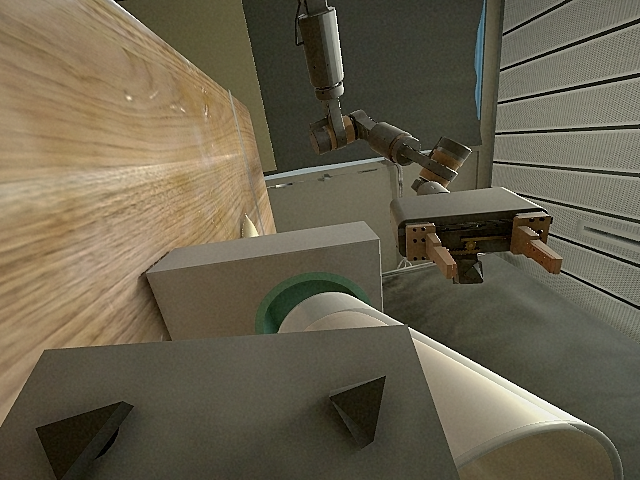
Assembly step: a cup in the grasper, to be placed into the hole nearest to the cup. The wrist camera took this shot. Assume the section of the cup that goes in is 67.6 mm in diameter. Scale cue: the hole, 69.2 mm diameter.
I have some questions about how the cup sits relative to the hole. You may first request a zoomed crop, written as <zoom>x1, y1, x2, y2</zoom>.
<zoom>250, 200, 450, 400</zoom>
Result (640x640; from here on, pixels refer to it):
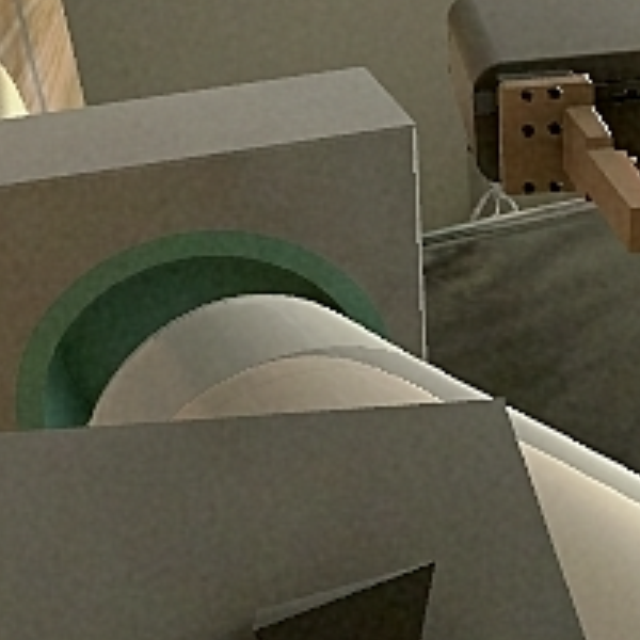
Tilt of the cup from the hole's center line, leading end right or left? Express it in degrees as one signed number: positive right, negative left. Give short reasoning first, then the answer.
Leading end at (241, 441)
10 mm back along its center line: (259, 473)
If it were straight, that would be at (247, 481)
The difference has a component of 12.9 px right
At about 5.77 px/mm, that's 12.9 / 5.77 = 2.2 mm
Its rear end leans asin(2.2 / 10) = 13° that way, so its leading end points left
Answer: -13
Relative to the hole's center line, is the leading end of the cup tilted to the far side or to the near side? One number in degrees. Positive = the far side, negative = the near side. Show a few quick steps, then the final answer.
Leading end at (241, 441)
10 mm back along its center line: (259, 473)
If it were straight, that would be at (247, 481)
The difference has a component of 4.4 px to the near side
At about 4.58 px/mm, that's 4.4 / 4.58 = 1.0 mm
Its rear end leans asin(1.0 / 10) = 6° that way, so its leading end points to the far side
Answer: 6
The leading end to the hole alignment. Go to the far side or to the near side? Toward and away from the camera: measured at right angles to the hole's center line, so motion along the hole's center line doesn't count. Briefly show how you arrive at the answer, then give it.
Leading end at (241, 441), hole at (209, 401)
Gap along the axis ≈ 21.5 mm
Pushed straight in, it lands at (229, 371)
Its miss has a component of 27.4 px to the near side
Scale that way ≈ 3.98 px/mm
Offset = 27.4 / 3.98 = 6.9 mm
Answer: Far side
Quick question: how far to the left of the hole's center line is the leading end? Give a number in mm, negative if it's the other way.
-5.1
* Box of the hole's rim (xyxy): [42, 255, 370, 530]
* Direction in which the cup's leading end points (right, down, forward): [-0.30, -0.21, 0.93]
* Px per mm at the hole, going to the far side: 3.9
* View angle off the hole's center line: 38°
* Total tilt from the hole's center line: 14°
